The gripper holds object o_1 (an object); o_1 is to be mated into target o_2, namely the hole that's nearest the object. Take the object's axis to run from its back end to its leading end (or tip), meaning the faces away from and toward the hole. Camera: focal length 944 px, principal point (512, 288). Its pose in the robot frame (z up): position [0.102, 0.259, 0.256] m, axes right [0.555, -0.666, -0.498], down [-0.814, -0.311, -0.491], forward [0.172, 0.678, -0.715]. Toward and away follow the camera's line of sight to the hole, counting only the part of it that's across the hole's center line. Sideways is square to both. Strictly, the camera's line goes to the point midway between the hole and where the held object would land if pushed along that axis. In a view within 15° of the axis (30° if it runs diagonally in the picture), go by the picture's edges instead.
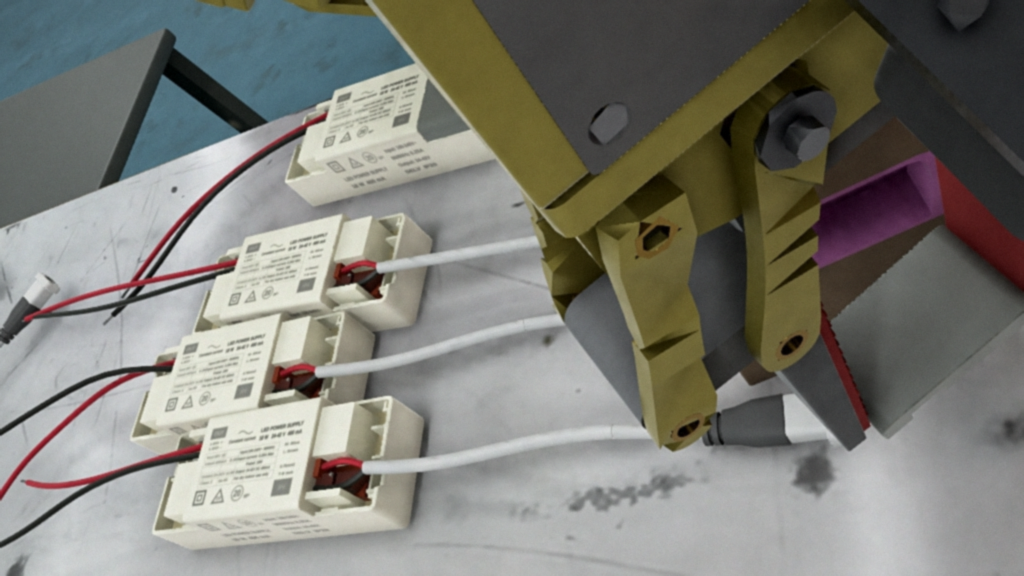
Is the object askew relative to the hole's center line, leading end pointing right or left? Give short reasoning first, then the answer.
Leading end at (877, 296)
20 mm back along its center line: (945, 361)
If it were straight, that would be at (914, 371)
The difference has a component of 32.5 px right
At about 5.1 px/mm, that's 32.5 / 5.1 = 6.4 mm
Its back end leans asin(6.4 / 20) = 19° that way, so its leading end points left
Answer: Left
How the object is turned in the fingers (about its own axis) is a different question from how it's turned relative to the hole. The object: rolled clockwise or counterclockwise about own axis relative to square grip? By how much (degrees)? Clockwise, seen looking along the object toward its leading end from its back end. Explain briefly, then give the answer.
Across its leading end, its midline runs from (808, 357) to (948, 233)
Square in the fingers, that would run from (805, 353) to (949, 239)
So it's rolled about 9° counterclockwise
Answer: 9 deg counterclockwise
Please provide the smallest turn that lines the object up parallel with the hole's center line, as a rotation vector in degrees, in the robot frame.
[-8, 7, -19]
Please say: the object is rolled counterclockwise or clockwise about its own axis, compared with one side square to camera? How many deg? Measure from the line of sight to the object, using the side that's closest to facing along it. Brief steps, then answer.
Across its leading end, its midline runs from (808, 357) to (948, 233)
Square to the camera, that would run from (810, 358) to (947, 231)
So it's rolled about 4° clockwise
Answer: 4 deg clockwise
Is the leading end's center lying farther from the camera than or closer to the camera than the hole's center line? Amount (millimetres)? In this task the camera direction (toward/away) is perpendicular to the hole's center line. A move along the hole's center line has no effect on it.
0.5 mm closer
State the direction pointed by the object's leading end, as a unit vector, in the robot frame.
[0.36, 0.92, 0.18]
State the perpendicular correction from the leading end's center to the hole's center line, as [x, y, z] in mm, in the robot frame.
[-0.1, 0.1, -0.5]
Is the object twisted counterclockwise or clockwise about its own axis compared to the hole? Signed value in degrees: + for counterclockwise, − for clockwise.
6
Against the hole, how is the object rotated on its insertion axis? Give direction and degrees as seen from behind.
Anticlockwise 6°
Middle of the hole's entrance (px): (841, 226)
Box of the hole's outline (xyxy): [744, 161, 933, 283]
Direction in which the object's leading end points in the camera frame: [-0.50, -0.67, 0.55]
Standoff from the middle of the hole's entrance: 22.0 mm
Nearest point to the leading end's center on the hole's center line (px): (877, 298)
